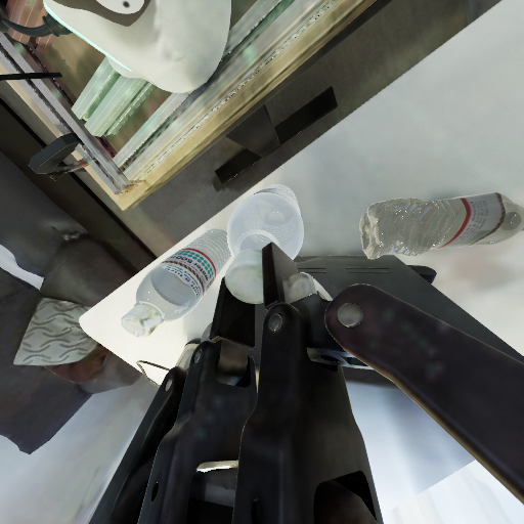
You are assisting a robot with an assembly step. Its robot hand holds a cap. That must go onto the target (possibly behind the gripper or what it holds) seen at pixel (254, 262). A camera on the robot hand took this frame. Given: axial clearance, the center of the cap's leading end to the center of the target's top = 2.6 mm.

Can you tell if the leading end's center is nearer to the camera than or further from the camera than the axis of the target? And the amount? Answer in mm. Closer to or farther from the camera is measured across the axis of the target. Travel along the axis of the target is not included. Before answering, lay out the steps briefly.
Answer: Leading end at (255, 270), target at (254, 262)
Gap along the axis ≈ 2.6 mm
Pushed straight on, it lands at (256, 267)
Its miss has a component of 4.5 px further from the camera
Scale that way ≈ 1.48 px/mm
Offset = 4.5 / 1.48 = 3.0 mm
Final answer: 3.0 mm further
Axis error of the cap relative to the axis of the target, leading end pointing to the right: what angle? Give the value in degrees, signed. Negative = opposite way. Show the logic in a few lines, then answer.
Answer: Leading end at (255, 270)
10 mm back along its center line: (251, 280)
If it were straight, that would be at (251, 280)
The difference has a component of 0.1 px to the right
At about 1.94 px/mm, that's 0.1 / 1.94 = 0.1 mm
Its back end leans asin(0.1 / 10) = 1° that way, so its leading end points to the left
Final answer: -1
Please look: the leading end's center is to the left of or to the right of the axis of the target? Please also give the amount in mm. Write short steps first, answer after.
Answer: Leading end at (255, 270), target at (254, 262)
Gap along the axis ≈ 2.6 mm
Pushed straight on, it lands at (256, 267)
Its miss has a component of 4.0 px to the right
Scale that way ≈ 1.73 px/mm
Offset = 4.0 / 1.73 = 2.3 mm
Final answer: 2.3 mm right
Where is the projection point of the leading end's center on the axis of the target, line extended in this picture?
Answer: (253, 264)
